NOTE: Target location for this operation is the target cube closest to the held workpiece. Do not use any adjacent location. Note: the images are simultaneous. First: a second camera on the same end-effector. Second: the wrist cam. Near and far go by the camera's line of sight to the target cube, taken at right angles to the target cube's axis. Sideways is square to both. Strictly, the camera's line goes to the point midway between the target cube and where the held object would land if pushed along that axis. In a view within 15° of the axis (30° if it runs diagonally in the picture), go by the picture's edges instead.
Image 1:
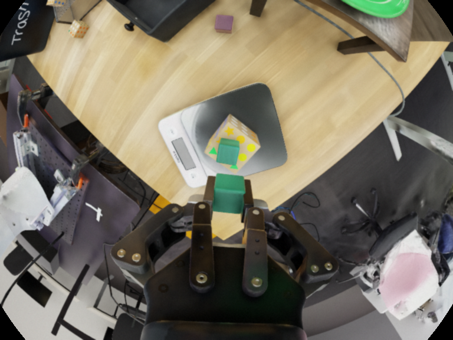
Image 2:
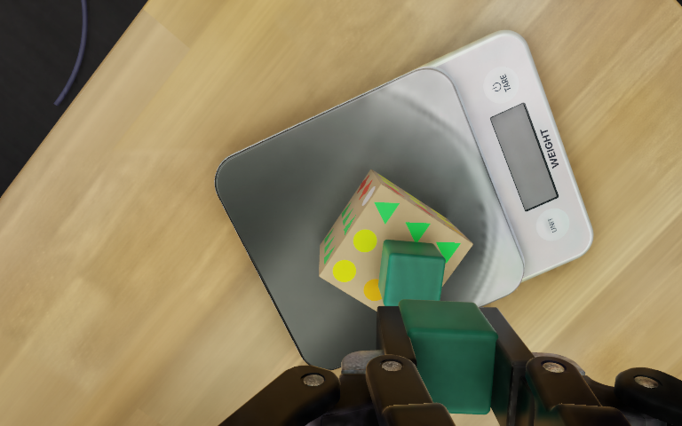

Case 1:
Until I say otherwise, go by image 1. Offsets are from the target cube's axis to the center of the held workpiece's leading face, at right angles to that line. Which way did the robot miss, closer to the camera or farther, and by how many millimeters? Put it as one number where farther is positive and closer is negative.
+3.8 mm
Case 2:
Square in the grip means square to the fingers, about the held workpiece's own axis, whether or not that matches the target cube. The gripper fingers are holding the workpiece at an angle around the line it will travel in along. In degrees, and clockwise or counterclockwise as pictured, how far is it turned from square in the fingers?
2 degrees, clockwise
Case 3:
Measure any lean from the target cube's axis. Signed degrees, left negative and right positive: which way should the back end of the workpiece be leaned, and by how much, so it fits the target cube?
-2°
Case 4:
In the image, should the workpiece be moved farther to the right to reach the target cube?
No
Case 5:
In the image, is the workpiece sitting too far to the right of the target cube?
Yes
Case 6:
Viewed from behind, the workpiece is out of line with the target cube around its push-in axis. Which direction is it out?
Counterclockwise
